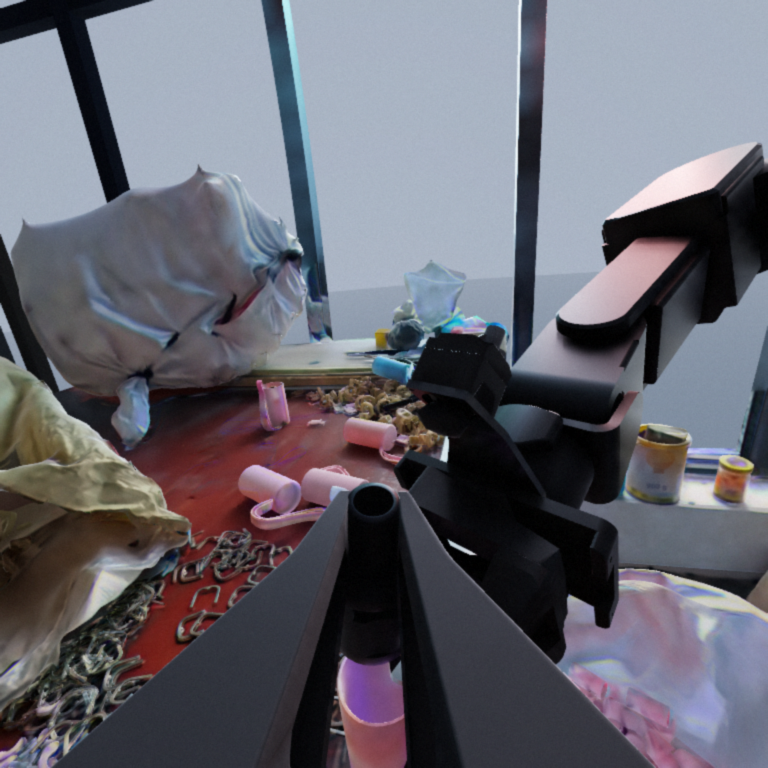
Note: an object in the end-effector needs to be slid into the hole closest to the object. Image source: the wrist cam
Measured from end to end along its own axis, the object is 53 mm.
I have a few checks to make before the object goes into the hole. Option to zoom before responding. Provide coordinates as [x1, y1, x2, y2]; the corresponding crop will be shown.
[170, 348, 590, 768]
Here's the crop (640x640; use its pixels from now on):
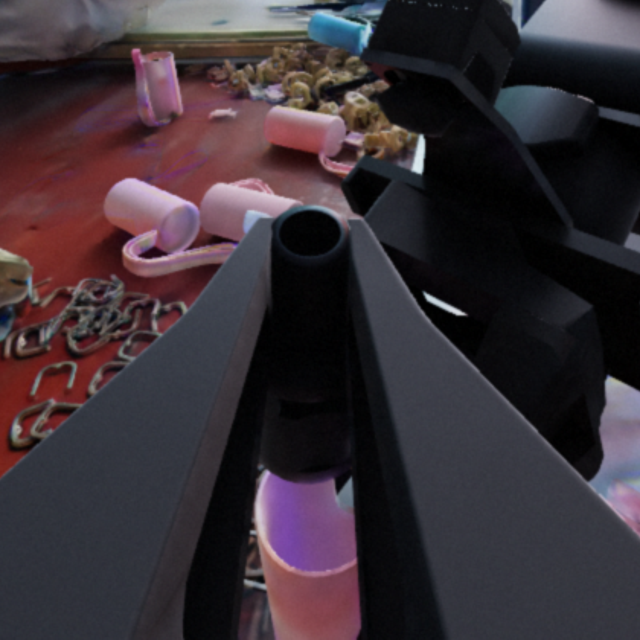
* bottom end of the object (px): (308, 413)
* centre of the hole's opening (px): (320, 500)
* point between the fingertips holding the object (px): (311, 243)
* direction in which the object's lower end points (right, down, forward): [-0.02, 0.88, 0.48]
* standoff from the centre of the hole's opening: 0.0288 m
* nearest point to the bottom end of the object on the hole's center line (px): (309, 406)
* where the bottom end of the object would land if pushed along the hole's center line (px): (320, 508)

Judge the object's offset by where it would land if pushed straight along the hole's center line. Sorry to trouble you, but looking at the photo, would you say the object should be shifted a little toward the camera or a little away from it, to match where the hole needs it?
away

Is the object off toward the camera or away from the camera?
toward the camera

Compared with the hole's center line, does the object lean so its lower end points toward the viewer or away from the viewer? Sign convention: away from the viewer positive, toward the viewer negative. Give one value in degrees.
11

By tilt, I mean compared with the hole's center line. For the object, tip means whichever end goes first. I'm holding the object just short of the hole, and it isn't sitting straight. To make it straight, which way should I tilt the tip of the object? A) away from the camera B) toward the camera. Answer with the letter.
B
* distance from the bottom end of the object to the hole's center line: 0.0017 m
